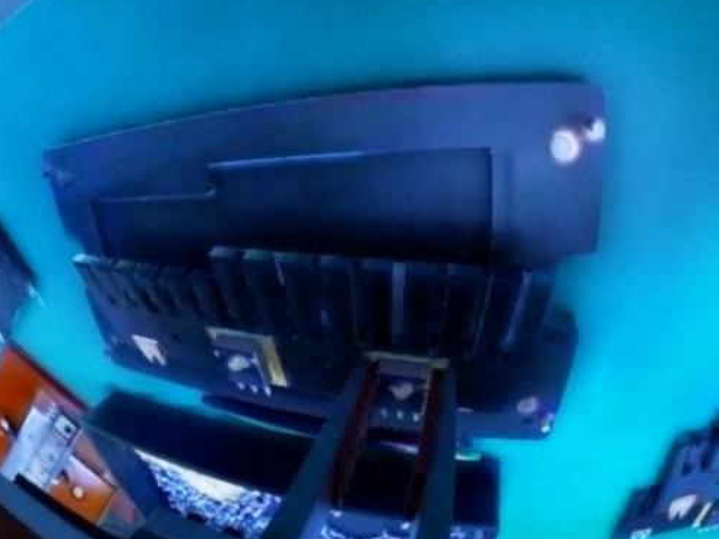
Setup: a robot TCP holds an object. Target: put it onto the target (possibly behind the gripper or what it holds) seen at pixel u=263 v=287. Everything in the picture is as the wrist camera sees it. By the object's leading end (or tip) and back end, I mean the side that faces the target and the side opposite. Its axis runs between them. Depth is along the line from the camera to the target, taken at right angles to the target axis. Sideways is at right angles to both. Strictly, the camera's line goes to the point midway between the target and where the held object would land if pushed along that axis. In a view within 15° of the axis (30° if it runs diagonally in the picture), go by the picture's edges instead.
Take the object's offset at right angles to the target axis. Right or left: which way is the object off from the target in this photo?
It's off to the right.
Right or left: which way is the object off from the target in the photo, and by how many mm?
Right, 11.5 mm
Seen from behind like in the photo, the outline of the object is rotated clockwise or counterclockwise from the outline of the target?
clockwise
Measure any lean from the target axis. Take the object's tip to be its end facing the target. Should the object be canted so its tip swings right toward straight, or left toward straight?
Right
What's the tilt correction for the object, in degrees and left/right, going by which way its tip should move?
11° right
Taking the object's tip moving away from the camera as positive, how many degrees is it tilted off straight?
-10°
